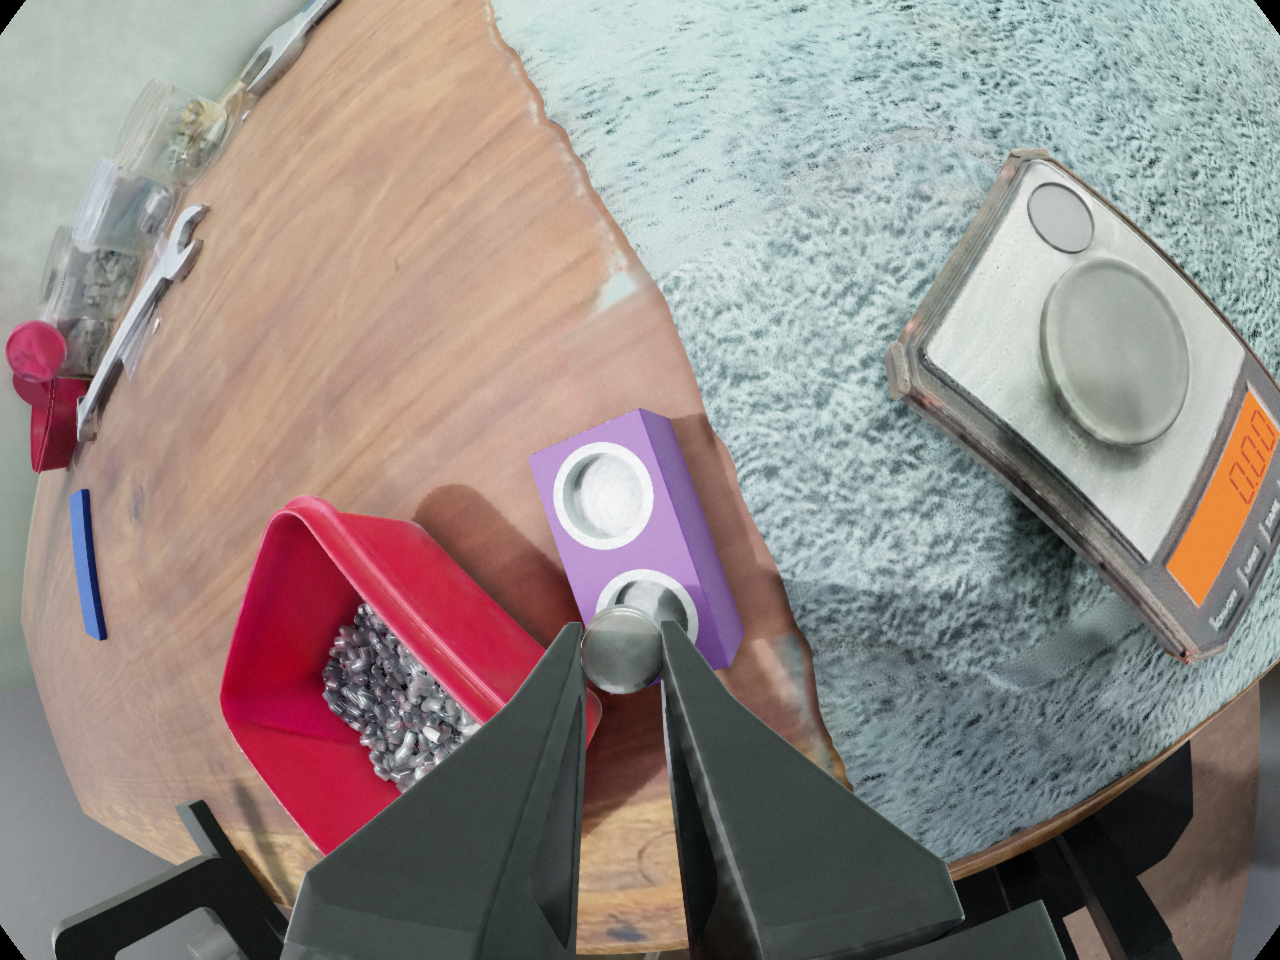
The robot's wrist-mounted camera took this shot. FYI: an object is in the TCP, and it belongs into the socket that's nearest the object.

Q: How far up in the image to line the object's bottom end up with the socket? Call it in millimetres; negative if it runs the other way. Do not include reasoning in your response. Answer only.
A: 0

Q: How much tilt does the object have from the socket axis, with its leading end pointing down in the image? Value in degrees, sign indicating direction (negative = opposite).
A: 7

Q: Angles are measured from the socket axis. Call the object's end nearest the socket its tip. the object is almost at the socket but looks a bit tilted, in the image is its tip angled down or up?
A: its tip is angled down.

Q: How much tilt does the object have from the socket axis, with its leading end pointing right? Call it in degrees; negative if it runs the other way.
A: -19

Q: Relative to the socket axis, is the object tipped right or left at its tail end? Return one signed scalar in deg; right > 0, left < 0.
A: 19

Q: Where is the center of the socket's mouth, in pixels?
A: (645, 621)

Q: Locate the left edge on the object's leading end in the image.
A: (582, 640)

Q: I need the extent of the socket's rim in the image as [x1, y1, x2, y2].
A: [605, 579, 687, 662]

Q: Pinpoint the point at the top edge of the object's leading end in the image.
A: (622, 603)

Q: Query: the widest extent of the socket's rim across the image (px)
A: 86 px

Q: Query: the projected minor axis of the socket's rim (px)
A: 79 px

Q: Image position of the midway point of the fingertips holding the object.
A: (622, 642)

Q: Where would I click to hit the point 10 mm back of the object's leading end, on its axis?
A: (621, 653)

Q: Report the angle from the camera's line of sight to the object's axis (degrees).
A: 12°

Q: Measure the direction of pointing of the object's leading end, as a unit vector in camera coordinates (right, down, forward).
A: [-0.02, 0.10, 0.99]

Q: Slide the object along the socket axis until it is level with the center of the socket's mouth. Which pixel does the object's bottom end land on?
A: (644, 623)

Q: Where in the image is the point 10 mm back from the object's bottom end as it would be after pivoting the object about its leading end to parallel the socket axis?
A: (605, 657)

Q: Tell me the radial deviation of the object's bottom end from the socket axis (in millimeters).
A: 1 mm

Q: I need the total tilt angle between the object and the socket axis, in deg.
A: 20°
